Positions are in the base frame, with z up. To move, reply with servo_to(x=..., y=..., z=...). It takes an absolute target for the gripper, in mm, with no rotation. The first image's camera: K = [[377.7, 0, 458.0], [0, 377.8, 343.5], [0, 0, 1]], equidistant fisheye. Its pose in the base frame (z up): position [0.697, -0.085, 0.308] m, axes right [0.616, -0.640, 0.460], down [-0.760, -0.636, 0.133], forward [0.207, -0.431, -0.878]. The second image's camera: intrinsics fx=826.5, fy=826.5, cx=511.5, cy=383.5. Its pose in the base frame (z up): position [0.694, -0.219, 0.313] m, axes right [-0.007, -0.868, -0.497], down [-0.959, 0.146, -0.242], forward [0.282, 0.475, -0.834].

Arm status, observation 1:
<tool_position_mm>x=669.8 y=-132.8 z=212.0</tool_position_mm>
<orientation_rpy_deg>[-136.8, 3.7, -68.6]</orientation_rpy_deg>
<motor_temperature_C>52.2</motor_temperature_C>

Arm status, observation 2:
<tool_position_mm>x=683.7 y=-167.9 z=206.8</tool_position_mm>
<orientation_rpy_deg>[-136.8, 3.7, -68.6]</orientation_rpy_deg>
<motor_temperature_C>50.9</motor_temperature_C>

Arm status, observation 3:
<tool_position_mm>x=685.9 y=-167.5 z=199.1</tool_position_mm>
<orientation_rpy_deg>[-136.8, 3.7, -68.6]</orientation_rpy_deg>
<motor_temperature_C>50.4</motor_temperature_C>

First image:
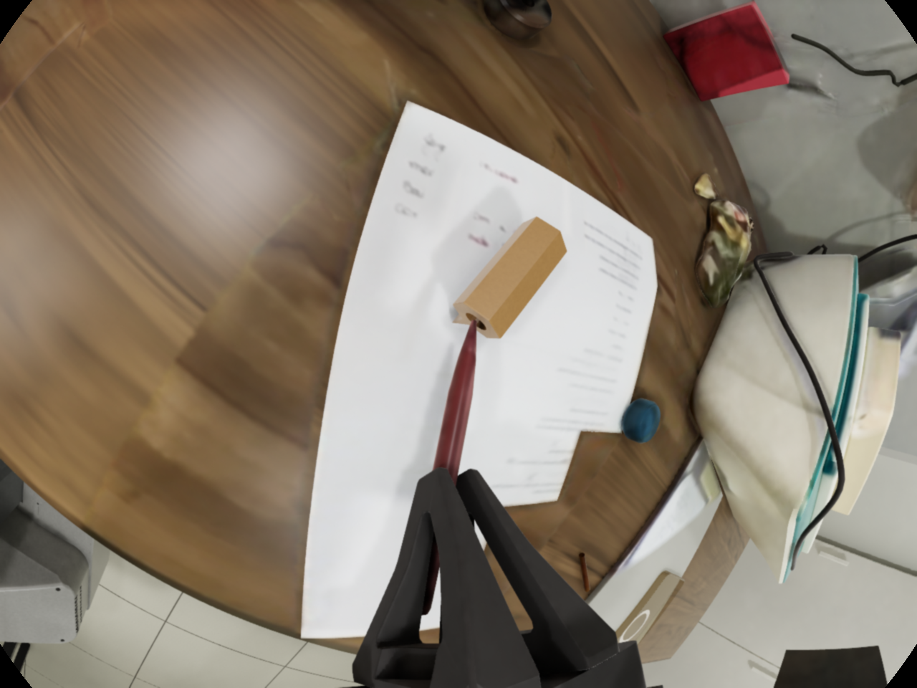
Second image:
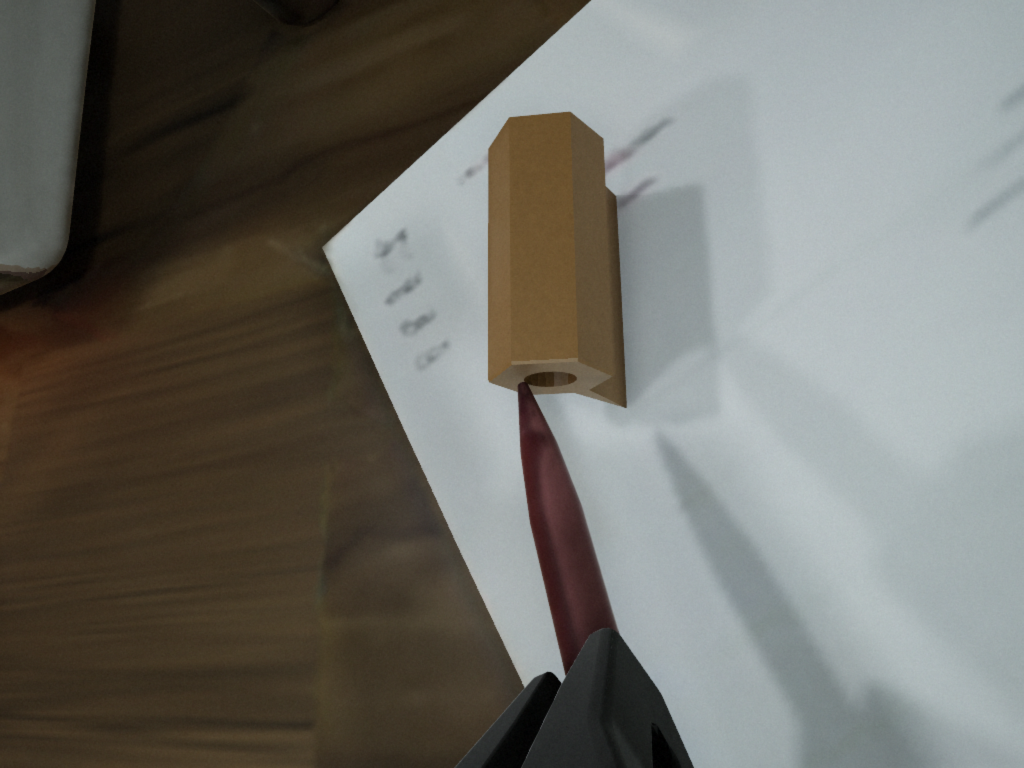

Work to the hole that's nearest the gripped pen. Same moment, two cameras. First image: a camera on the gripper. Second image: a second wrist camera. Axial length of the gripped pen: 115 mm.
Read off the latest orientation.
[-136.8, 3.7, -68.6]
